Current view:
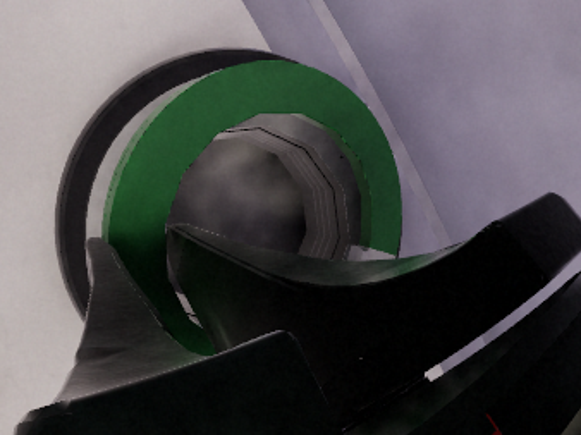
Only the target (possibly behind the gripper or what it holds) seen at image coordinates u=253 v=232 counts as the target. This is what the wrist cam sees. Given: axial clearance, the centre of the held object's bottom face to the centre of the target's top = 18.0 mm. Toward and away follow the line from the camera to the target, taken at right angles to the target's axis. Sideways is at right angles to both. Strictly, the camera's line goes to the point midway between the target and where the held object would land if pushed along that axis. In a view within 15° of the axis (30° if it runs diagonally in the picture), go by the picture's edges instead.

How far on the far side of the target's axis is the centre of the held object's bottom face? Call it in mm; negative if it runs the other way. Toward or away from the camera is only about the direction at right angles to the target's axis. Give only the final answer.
-1

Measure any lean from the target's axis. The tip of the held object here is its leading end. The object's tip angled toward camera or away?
toward

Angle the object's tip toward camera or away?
away
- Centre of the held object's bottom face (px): (266, 229)
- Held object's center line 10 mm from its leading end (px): (281, 234)
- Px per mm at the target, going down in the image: 2.4
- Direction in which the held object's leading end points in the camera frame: [-0.49, 0.03, 0.87]
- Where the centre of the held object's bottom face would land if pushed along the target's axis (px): (253, 225)
